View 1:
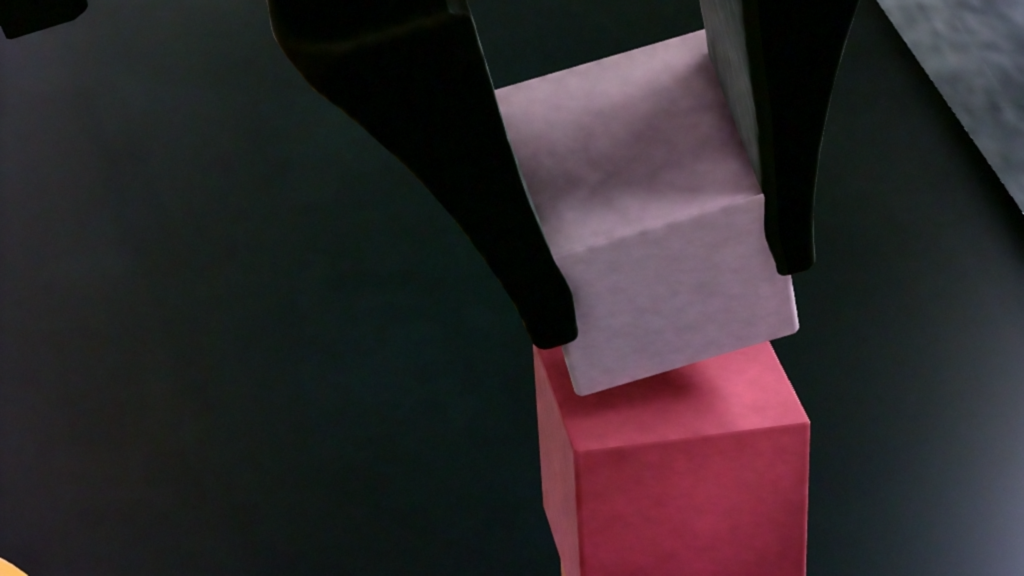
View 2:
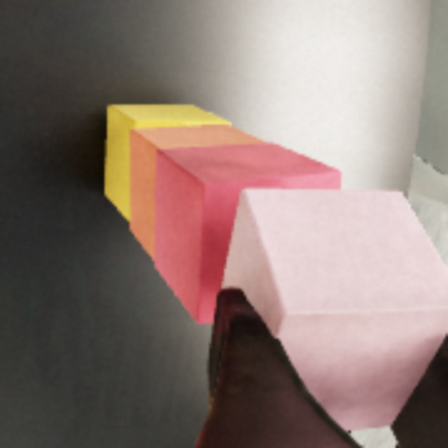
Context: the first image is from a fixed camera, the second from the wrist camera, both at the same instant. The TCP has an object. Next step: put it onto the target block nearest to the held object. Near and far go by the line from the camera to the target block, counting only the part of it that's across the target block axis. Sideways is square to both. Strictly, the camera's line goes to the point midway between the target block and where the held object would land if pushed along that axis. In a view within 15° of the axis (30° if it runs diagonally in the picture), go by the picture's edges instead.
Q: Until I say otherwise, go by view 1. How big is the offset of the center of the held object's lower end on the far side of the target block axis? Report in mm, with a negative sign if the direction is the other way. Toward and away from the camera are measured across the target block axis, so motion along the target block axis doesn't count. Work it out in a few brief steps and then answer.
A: View 1: leading end at (659, 281), target block at (666, 372)
View 2: leading end at (305, 254), target block at (272, 248)
Let g be the gap along the axis, d the offset away from view 1's camera, and s the offset to the right in view 1
s ≈ -0.8 mm
In view 1 it looks 14.1 mm out along the axis: 0.84 g + 0.55 d = 14.1
In view 2 it looks -3.4 mm across the axis (down is positive): -0.9 d - 0.43 s = -3.4
Solving: g = 14.1 mm, d = 4.2 mm
So: +4.2

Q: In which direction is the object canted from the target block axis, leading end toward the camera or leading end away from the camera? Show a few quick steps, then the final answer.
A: If it were straight, the object would be seen about 59° from end-on
It's seen about 39° from end-on
Its tail end leans 59 - 39 = 20° toward the camera, so its leading end points away from the camera
So: Away

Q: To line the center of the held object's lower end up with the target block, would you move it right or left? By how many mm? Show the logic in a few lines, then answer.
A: Leading end at (659, 281), target block at (666, 372)
Gap along the axis ≈ 14.2 mm
Pushed straight on, it lands at (660, 358)
Its miss has a component of 5.2 px left
Scale that way ≈ 6.37 px/mm
Offset = 5.2 / 6.37 = 0.8 mm
So: 0.8 mm right

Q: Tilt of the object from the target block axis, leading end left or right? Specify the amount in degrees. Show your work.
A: Leading end at (659, 281)
30 mm back along its center line: (630, 152)
If it were straight, that would be at (658, 106)
The difference has a component of 28.1 px left
At about 6.87 px/mm, that's 28.1 / 6.87 = 4.1 mm
Its tail end leans asin(4.1 / 30) = 8° that way, so its leading end points right
So: 8° right
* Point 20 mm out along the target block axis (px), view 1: (665, 262)
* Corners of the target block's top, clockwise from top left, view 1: (529, 328), (750, 300), (813, 420), (571, 453)
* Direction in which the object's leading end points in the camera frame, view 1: [0.20, 0.61, 0.76]
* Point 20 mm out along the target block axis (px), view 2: (317, 284)
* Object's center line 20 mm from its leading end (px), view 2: (332, 324)
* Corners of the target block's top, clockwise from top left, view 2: (203, 180), (345, 170), (327, 305), (195, 327)
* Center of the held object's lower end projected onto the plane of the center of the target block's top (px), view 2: (274, 231)

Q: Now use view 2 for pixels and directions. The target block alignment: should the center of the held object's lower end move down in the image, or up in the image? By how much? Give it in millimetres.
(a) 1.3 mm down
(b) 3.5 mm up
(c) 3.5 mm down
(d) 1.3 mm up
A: c

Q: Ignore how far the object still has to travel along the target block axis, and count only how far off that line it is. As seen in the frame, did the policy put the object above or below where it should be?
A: Above
